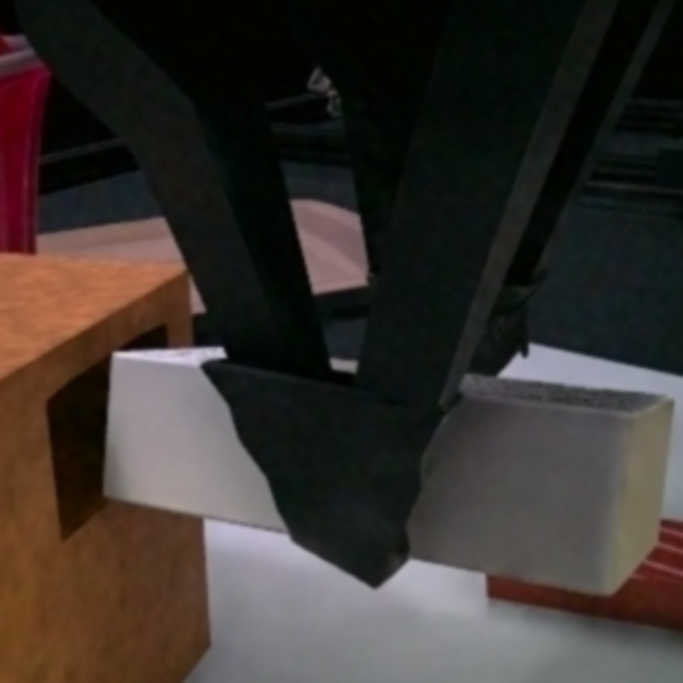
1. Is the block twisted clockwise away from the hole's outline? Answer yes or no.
Yes
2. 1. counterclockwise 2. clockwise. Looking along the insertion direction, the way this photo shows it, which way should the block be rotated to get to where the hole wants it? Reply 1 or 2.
1
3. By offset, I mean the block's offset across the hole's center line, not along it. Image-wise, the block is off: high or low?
High
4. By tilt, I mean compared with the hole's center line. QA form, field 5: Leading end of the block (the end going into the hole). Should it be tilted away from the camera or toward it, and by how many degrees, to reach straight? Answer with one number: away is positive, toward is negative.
-3.6°
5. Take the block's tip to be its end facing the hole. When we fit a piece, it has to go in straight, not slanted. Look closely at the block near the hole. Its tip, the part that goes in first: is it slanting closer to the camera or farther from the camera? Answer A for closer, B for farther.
B
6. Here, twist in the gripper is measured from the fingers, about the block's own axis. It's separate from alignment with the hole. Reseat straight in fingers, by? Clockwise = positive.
-16.6°
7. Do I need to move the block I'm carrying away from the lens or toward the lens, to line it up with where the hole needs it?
I need to move it toward the lens.
